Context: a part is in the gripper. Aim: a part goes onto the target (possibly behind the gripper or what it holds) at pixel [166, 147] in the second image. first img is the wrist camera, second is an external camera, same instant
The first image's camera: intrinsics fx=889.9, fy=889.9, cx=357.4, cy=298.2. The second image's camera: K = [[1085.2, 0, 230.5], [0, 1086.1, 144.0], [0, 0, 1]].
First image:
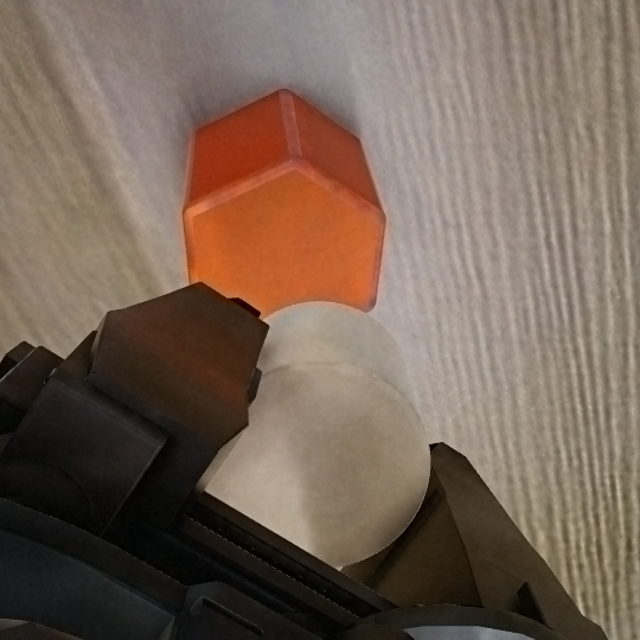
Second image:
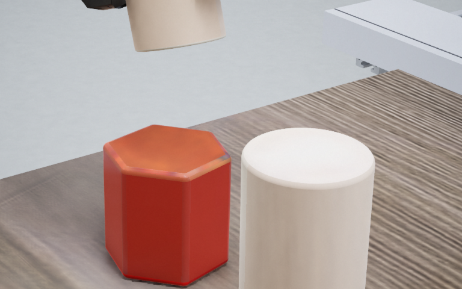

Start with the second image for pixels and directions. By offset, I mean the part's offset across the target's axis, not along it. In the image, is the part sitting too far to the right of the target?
Yes

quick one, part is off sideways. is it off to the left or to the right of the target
to the right

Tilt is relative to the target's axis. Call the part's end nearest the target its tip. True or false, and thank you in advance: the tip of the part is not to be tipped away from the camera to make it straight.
False

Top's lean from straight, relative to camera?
15° away from the camera.

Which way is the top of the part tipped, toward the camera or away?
away

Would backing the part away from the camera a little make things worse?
No

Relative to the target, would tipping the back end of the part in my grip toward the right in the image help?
Yes

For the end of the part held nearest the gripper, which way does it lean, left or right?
left
